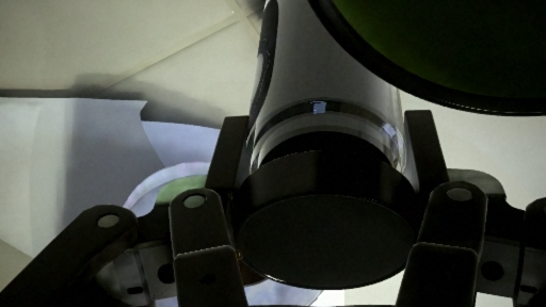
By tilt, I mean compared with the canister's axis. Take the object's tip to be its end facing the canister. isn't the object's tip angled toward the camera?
yes
